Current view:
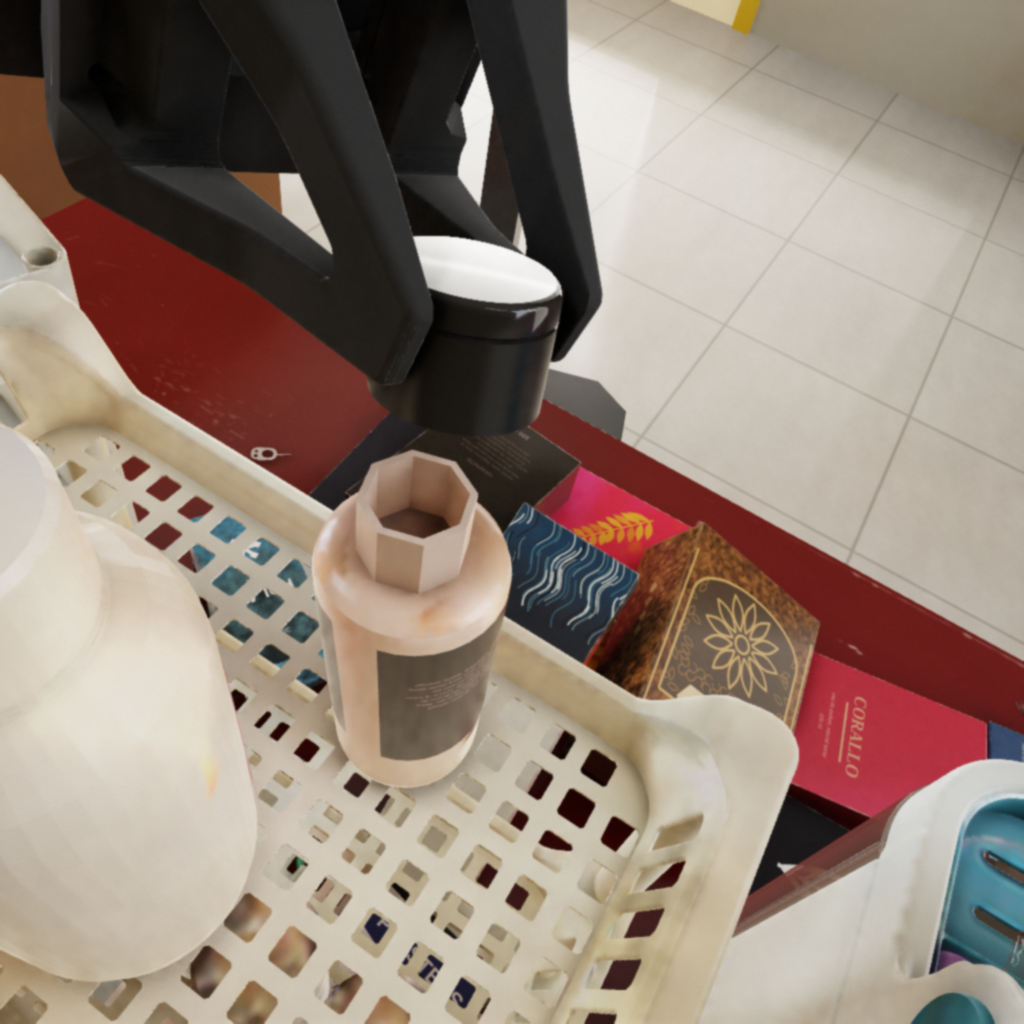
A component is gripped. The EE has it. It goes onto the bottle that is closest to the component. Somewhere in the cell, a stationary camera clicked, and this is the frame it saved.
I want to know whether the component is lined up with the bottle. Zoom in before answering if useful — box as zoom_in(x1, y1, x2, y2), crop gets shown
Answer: zoom_in(150, 170, 660, 680)
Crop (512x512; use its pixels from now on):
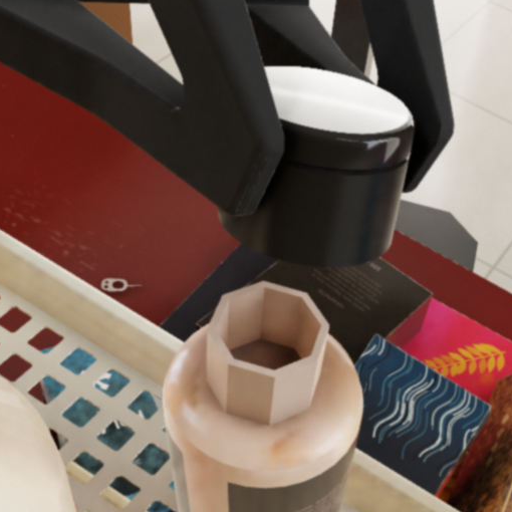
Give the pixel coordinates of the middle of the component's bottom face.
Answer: (306, 221)
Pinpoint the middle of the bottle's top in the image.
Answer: (269, 327)
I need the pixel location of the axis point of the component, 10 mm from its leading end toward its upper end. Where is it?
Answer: (316, 160)
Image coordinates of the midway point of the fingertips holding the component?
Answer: (349, 174)
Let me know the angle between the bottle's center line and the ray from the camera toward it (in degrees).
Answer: 38
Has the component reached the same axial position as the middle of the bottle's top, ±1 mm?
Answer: No
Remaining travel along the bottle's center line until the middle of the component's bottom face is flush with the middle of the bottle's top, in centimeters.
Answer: 2.9 cm
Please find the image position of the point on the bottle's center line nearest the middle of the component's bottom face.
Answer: (281, 209)
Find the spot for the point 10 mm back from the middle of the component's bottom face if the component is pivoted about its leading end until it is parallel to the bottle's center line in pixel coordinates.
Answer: (313, 170)
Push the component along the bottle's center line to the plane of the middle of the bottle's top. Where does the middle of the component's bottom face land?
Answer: (290, 337)
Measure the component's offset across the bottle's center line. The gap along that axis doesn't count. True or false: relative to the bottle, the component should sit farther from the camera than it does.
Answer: True
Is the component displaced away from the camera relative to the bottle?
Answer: No
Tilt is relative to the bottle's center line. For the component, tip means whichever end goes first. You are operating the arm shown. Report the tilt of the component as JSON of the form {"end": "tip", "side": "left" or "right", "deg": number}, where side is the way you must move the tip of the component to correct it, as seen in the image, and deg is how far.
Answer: {"end": "tip", "side": "right", "deg": 2}
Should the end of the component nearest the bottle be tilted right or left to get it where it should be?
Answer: right
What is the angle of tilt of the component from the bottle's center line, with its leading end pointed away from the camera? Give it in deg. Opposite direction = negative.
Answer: -17
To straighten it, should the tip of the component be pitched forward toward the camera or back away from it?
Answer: The tip should be pitched back away from the camera.
